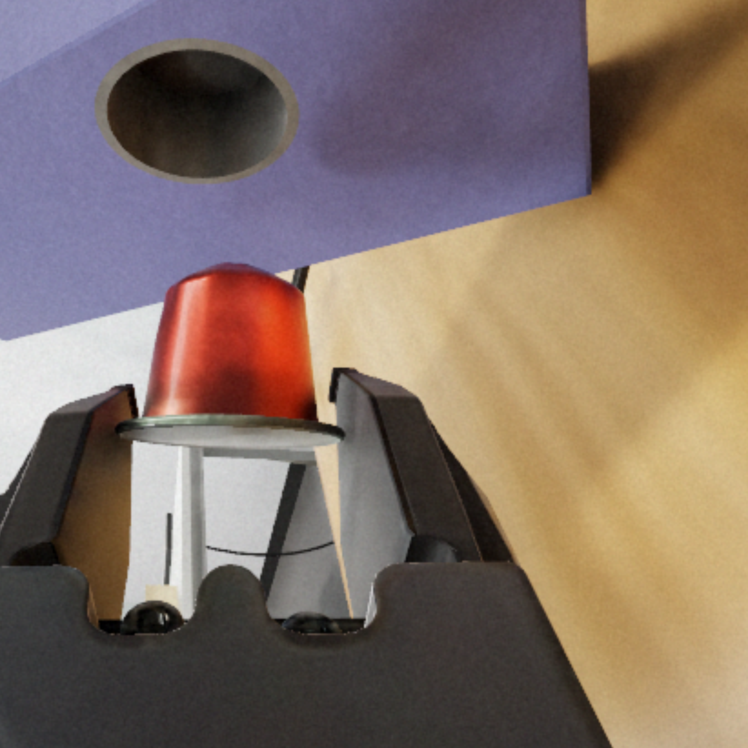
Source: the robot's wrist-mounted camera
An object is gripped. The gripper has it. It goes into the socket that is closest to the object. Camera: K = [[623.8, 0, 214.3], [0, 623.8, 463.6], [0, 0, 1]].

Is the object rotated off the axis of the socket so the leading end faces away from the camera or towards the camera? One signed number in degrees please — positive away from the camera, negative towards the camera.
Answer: -6

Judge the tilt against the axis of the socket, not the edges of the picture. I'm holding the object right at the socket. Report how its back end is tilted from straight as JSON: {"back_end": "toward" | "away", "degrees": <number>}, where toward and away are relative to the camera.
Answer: {"back_end": "away", "degrees": 6}

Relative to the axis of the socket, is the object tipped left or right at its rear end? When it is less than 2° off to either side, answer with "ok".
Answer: ok

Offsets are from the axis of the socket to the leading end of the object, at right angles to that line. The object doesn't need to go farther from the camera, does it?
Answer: No, it doesn't.

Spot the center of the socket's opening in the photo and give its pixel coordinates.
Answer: [197, 122]

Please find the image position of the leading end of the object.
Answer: [233, 275]

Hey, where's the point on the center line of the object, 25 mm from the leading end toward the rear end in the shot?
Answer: [229, 424]

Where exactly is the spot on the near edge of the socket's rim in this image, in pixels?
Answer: [195, 49]

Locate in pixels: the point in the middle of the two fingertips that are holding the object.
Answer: [233, 392]

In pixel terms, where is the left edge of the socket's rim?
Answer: [107, 120]

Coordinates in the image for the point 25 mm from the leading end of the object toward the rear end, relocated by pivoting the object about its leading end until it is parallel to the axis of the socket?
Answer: [231, 422]

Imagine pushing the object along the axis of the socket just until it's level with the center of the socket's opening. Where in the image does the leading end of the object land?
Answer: [235, 167]
